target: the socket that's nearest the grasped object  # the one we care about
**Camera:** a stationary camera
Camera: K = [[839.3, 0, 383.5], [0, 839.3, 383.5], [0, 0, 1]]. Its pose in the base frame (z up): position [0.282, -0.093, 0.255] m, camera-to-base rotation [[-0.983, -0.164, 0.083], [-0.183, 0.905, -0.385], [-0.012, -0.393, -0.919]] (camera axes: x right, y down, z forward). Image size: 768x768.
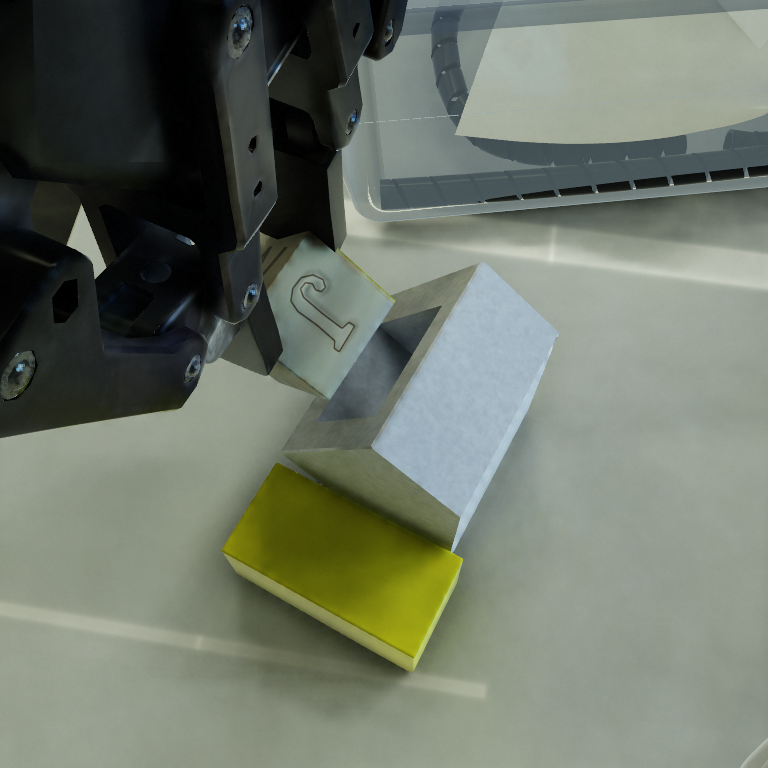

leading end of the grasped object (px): (335, 343)
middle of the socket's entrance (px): (376, 366)
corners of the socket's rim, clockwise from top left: (377, 324), (443, 303), (375, 416), (314, 423)
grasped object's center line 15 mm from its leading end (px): (294, 309)
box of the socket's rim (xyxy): [314, 303, 443, 423]
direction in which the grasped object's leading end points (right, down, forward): [0.66, 0.56, 0.51]
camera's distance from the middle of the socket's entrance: 22.4 cm
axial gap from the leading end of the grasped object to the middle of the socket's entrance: 13.2 mm
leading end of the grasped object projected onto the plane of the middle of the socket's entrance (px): (372, 374)
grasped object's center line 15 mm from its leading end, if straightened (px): (291, 307)
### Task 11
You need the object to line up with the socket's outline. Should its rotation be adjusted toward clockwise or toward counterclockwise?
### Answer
It should be adjusted toward counterclockwise.
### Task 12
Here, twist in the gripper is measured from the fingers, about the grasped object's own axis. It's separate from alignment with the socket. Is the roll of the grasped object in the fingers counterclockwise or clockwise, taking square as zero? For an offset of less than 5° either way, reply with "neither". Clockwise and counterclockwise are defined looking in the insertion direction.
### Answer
clockwise
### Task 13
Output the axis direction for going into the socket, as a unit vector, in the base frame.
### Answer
[-0.78, 0.27, -0.56]
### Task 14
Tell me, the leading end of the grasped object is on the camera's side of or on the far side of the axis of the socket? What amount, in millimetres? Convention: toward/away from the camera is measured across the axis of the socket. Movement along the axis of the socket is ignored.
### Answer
1.9 mm to the camera's side
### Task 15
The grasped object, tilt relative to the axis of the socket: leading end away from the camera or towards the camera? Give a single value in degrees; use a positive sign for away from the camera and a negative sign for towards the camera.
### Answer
10
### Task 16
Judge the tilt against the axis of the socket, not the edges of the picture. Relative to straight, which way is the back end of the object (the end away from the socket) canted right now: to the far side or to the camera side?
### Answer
Camera side
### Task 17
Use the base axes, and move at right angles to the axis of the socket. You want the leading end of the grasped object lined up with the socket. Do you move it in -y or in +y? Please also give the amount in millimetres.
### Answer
3.0 mm -y
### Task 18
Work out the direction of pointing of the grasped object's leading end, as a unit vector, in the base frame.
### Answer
[-0.69, 0.19, -0.69]
